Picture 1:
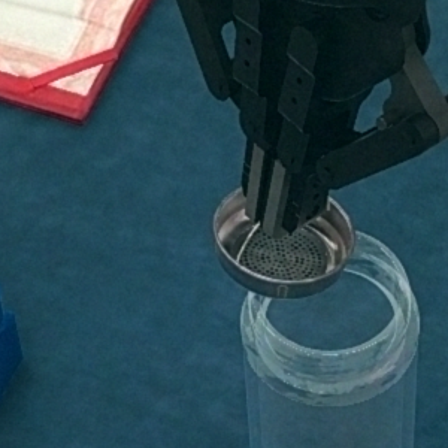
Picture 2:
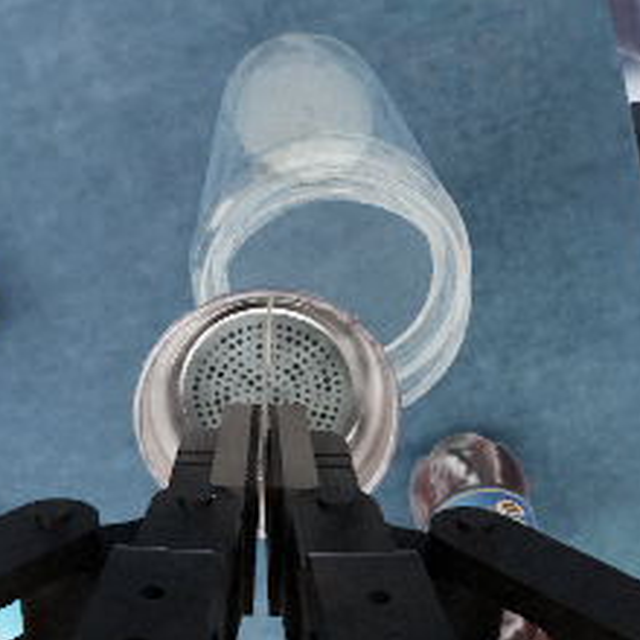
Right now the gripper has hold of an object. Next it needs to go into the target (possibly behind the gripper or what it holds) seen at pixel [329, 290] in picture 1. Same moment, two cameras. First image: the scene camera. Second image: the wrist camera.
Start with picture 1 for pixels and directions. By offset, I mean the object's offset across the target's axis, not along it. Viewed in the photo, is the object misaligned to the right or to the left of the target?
Left
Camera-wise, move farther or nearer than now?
Nearer
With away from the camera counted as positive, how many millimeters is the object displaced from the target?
3.8 mm
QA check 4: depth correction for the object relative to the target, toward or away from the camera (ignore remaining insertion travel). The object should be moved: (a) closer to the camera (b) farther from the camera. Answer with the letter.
a
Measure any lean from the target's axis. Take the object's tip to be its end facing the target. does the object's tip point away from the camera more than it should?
no
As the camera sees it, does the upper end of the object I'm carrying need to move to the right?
No
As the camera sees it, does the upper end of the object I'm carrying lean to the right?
Yes
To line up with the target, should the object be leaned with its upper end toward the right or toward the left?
Its upper end should be leaned toward the left.
